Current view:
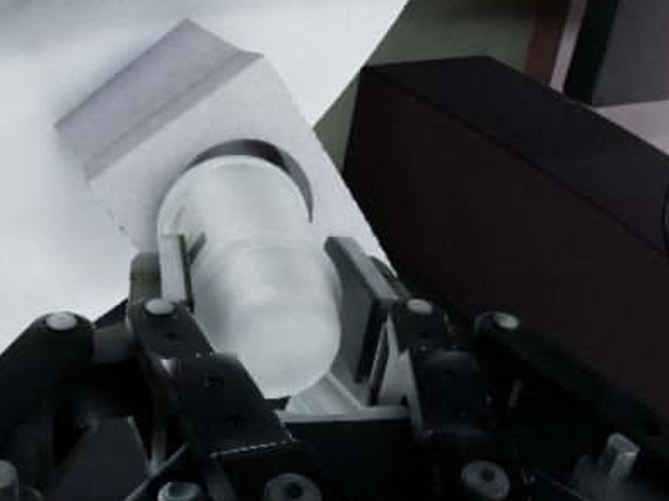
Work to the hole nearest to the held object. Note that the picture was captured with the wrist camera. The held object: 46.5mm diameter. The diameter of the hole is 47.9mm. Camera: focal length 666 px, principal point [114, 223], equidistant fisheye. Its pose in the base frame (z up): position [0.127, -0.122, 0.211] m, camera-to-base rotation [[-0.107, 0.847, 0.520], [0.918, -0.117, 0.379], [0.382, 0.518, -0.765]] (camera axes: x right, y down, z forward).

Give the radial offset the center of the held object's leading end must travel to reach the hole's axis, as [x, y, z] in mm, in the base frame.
[-2.8, 4.1, 0.7]

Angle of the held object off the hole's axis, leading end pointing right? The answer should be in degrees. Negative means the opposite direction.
6

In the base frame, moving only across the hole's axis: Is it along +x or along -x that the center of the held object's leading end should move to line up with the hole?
-x

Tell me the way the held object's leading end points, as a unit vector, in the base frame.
[0.18, 0.41, -0.89]

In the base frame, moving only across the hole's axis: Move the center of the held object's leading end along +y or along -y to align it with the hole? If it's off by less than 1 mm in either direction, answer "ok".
+y

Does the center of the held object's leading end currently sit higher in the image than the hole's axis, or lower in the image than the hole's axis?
lower

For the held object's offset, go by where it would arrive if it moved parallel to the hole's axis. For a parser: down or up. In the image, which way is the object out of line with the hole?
down

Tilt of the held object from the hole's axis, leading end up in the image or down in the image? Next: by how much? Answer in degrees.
up, 4°

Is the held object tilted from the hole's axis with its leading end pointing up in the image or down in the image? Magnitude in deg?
up, 4°

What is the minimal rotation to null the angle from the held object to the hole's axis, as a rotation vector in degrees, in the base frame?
[-5, -3, -3]
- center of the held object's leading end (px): [233, 228]
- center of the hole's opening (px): [242, 214]
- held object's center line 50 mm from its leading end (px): [263, 305]
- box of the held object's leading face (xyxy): [157, 154, 306, 296]
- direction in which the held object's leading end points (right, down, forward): [0.02, -0.36, 0.93]
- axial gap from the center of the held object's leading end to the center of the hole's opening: 6.2 mm
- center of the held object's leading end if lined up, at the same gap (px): [247, 220]
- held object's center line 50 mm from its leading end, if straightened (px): [284, 292]
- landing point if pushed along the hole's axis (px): [228, 222]
